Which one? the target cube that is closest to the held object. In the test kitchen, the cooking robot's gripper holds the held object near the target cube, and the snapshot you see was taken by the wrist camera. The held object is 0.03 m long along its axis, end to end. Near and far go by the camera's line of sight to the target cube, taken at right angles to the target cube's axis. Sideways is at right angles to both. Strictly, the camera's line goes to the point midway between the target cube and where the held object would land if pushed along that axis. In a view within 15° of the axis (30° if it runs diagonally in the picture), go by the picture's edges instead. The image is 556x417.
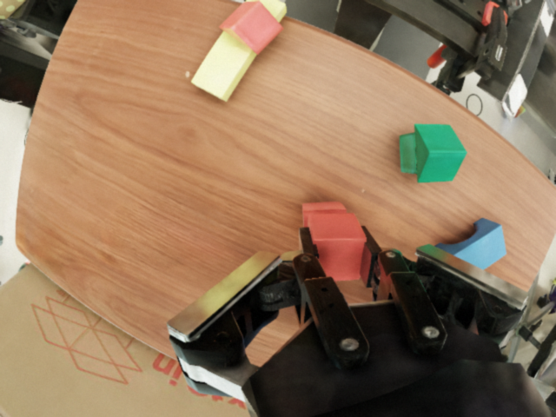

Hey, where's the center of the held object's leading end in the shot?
[329, 233]
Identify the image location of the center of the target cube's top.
[325, 231]
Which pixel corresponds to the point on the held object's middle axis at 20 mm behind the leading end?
[335, 250]
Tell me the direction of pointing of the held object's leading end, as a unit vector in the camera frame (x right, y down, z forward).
[0.00, -0.43, 0.90]
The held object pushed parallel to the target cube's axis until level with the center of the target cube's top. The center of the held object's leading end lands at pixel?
[328, 230]
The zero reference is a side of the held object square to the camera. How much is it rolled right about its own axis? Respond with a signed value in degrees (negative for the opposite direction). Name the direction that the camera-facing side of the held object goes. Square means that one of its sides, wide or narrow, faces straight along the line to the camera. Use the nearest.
+19
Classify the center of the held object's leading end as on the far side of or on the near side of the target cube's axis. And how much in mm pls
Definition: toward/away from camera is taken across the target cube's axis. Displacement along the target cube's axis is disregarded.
0.1 mm to the near side
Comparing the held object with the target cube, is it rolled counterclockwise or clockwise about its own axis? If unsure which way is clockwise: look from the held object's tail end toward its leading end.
clockwise
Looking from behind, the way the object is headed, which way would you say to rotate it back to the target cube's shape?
Counterclockwise.
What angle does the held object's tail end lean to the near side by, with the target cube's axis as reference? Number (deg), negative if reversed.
-15
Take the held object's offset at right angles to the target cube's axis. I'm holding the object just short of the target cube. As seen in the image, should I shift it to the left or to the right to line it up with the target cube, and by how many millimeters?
To the left, 2.0 mm
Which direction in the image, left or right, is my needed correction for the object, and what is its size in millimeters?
Left, 2.0 mm
